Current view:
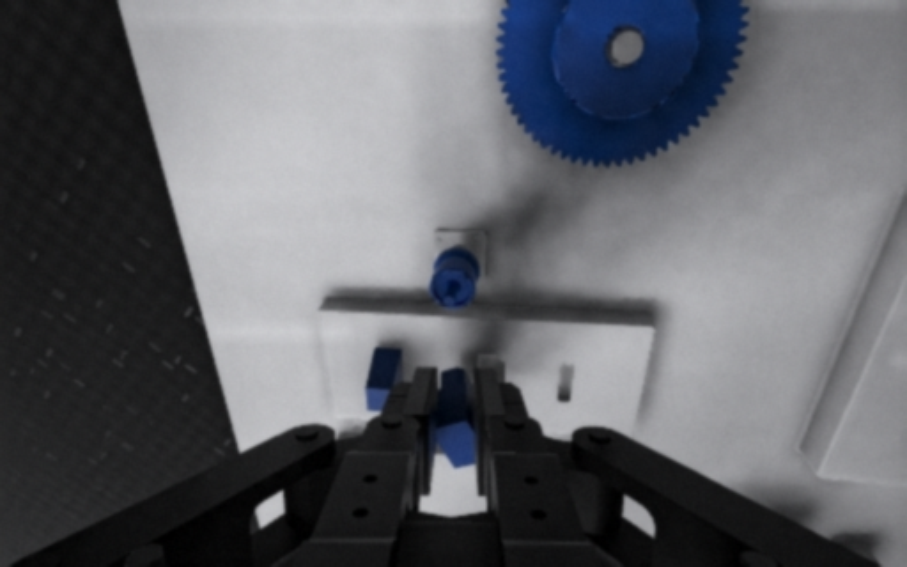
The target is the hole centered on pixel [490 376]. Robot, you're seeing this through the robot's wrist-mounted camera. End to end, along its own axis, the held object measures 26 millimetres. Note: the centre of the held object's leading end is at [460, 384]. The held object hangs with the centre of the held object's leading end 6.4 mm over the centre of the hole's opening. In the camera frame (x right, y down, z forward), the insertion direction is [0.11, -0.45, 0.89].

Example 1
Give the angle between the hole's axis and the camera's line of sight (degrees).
37

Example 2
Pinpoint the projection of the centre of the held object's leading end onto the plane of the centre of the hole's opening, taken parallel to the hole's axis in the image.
[462, 373]

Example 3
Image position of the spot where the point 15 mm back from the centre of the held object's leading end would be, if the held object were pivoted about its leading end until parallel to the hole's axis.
[456, 412]

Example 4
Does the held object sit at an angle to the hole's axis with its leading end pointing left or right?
left

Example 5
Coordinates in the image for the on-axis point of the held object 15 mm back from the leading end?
[460, 418]

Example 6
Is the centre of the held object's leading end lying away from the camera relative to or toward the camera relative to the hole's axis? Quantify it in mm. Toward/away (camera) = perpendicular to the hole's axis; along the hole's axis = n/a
0.2 mm toward

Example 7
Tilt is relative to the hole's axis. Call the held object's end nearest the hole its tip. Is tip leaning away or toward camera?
toward

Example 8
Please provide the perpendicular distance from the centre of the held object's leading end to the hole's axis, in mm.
10.5

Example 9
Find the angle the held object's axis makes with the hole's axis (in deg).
10
